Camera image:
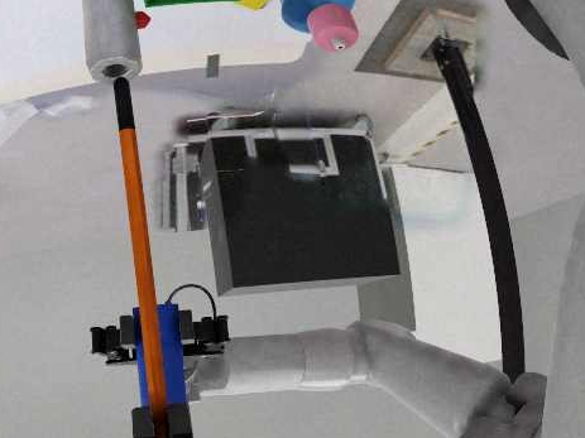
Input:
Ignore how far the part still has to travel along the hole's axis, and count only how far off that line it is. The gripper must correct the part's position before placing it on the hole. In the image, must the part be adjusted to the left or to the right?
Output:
To the left
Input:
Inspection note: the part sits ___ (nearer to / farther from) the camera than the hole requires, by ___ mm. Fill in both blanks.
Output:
Farther from, 1.8 mm
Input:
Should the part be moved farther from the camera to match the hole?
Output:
No
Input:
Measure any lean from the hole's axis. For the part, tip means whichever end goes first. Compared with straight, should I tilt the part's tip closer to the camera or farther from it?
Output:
Farther from the camera.
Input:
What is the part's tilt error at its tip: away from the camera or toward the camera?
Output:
The tip is off by 2.2° toward the camera.
